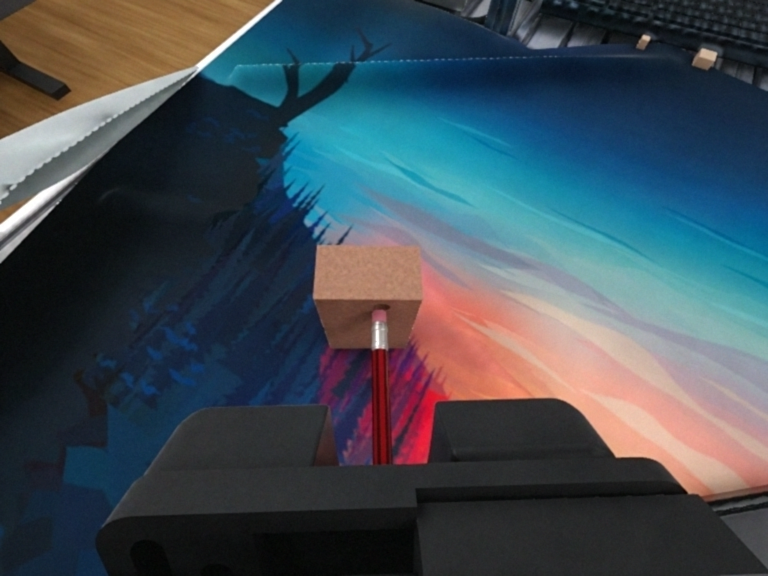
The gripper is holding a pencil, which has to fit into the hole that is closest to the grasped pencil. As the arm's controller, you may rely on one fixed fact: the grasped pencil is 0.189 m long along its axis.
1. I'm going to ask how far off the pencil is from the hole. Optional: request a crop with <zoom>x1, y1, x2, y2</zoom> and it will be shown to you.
<zoom>330, 270, 430, 370</zoom>
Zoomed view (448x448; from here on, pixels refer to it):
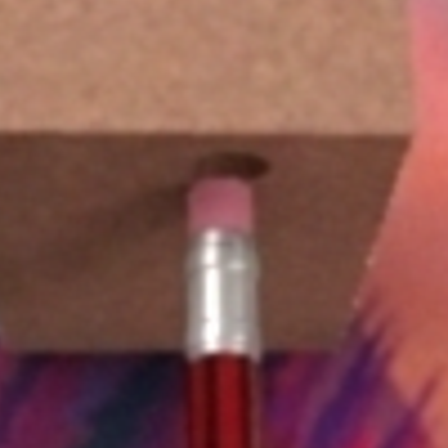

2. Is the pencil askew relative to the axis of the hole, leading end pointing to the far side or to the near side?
far side

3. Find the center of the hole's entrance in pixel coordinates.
(231, 167)

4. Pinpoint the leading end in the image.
(220, 188)

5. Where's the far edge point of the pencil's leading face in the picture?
(220, 202)

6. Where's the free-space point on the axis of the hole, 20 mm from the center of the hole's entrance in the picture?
(233, 336)

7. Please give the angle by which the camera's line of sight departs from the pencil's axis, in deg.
62 deg

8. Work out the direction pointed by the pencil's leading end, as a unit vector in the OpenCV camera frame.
[-0.03, -0.85, 0.53]

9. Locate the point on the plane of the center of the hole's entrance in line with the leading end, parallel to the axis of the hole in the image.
(220, 182)

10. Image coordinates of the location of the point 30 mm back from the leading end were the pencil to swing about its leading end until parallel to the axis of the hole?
(221, 443)

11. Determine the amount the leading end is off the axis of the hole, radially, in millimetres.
5.0 mm
